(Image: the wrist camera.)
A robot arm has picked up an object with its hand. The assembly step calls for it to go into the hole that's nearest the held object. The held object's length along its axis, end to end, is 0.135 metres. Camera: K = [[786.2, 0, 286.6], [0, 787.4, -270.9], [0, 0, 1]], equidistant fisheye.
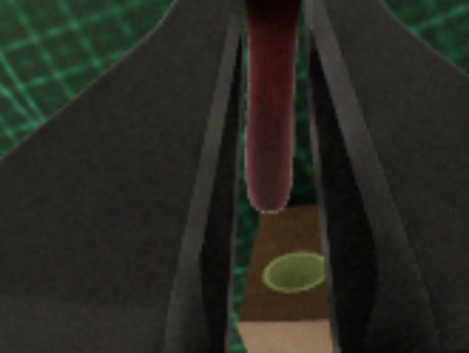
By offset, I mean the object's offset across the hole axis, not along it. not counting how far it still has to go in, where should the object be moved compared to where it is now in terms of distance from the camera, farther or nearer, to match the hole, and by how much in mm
nearer, 4.4 mm

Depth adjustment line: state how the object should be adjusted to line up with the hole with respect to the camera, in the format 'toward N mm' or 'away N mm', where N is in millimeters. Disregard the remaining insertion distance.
toward 4.4 mm

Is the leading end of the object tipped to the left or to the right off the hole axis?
left

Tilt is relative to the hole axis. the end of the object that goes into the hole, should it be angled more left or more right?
right

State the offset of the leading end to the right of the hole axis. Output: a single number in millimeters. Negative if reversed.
-1.6

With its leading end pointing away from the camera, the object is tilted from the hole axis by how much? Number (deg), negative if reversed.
18

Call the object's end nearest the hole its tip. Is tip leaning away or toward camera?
away
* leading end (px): (268, 205)
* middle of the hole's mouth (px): (296, 271)
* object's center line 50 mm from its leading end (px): (271, 48)
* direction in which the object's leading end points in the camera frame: [-0.03, 0.91, 0.41]
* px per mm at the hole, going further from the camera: 3.2
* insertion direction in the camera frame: [0.19, 0.97, 0.14]
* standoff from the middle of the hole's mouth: 17.5 mm
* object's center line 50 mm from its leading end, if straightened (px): (212, 2)
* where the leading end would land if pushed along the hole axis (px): (285, 260)
